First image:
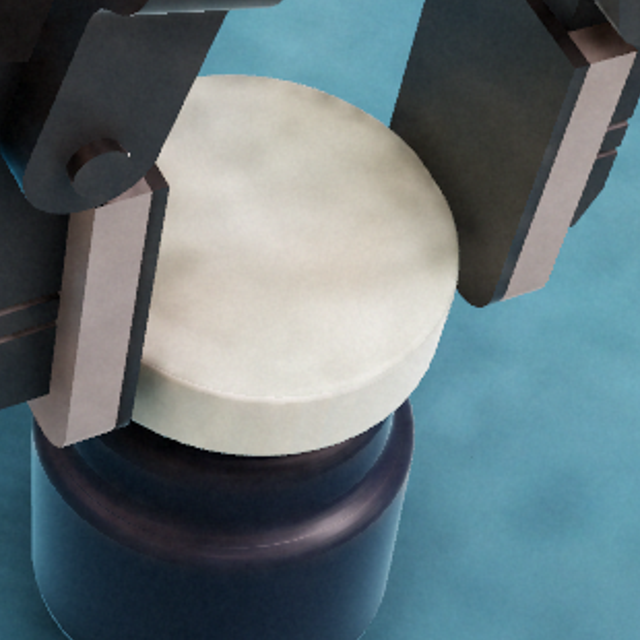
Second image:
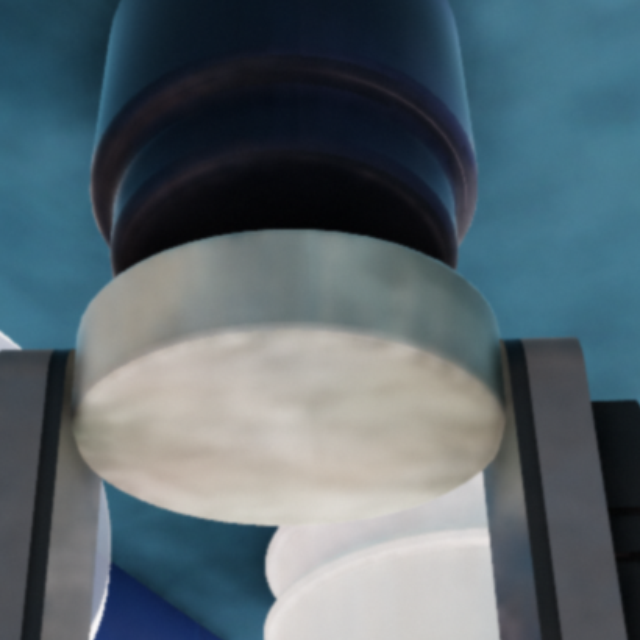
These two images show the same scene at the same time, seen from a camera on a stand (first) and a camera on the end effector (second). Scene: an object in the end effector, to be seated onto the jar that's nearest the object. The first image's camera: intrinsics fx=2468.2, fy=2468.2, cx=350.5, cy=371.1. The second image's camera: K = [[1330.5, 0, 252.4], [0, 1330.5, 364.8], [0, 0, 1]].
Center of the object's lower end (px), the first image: (242, 291)
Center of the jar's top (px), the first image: (232, 346)
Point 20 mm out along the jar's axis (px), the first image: (246, 203)
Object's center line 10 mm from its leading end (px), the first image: (257, 228)
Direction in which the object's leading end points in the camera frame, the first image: [-0.17, 0.58, 0.80]
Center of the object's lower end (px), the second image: (287, 347)
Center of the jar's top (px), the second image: (283, 279)
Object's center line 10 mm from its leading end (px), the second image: (288, 441)
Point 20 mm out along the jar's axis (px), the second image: (284, 445)
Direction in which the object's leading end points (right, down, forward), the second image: [0.00, -0.87, 0.50]
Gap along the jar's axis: 8.3 mm
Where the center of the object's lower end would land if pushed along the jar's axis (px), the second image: (287, 282)
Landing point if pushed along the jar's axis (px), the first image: (236, 348)

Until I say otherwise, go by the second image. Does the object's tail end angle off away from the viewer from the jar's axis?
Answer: Yes

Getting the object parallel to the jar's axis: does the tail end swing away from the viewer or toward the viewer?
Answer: Toward

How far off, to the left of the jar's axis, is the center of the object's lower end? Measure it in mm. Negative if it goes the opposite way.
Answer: -0.3

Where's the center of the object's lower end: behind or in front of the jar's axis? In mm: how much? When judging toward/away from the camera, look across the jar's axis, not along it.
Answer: 0.4 mm behind

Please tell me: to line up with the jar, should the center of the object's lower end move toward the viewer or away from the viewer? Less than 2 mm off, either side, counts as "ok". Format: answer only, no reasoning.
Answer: ok

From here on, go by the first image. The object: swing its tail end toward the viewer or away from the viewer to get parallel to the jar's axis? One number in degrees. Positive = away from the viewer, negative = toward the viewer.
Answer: 7

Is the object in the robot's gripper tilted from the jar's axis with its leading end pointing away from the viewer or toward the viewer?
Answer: Away

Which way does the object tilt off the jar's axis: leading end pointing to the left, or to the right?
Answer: Left

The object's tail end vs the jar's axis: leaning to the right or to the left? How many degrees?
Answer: 4 degrees right

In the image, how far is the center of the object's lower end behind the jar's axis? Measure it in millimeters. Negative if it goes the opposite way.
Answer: -0.2
